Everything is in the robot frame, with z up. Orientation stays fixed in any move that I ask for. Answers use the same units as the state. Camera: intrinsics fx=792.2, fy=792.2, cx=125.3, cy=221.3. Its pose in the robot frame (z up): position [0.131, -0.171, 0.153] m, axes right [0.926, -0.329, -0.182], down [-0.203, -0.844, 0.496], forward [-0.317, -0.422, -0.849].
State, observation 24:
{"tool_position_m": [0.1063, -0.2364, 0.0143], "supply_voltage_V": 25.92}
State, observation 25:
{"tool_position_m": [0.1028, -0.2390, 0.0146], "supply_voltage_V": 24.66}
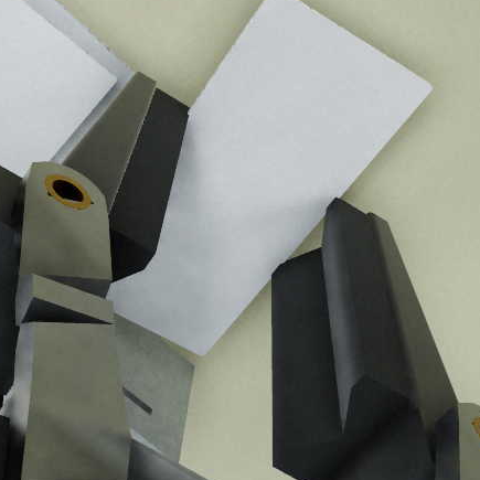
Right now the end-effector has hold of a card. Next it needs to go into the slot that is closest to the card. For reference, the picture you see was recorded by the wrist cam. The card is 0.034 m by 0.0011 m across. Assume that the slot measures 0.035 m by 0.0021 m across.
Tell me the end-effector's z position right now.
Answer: 0.0146
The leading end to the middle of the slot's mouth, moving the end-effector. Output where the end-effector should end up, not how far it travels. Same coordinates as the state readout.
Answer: [0.0922, -0.2430, 0.0219]
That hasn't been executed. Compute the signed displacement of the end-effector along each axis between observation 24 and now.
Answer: [-0.0035, -0.0026, 0.0003]
